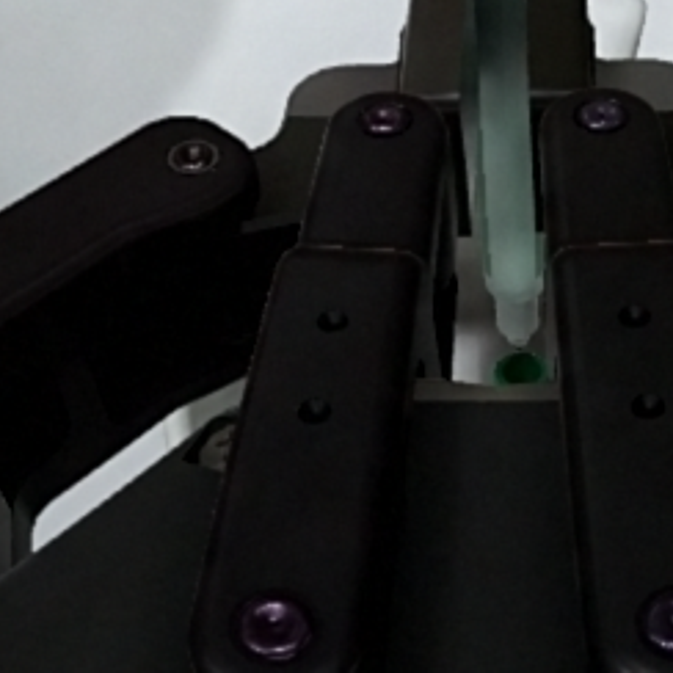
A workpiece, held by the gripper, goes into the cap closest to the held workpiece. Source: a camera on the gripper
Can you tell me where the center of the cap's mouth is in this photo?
[521, 371]
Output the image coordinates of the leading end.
[519, 348]
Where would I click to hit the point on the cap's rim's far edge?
[521, 356]
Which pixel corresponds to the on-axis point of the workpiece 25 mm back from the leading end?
[514, 267]
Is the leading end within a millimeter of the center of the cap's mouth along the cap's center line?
no
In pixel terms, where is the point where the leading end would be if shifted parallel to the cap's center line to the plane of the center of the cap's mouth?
[520, 362]
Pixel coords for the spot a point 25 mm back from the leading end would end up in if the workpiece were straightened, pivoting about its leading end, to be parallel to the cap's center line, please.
[514, 251]
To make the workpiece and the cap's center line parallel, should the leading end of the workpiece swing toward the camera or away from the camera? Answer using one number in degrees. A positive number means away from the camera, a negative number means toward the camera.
-8
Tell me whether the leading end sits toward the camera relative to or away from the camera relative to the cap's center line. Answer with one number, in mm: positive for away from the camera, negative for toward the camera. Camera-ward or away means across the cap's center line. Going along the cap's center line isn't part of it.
2.2
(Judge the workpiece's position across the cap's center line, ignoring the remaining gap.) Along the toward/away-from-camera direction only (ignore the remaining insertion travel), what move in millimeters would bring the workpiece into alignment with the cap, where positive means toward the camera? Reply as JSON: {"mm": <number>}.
{"mm": 2.2}
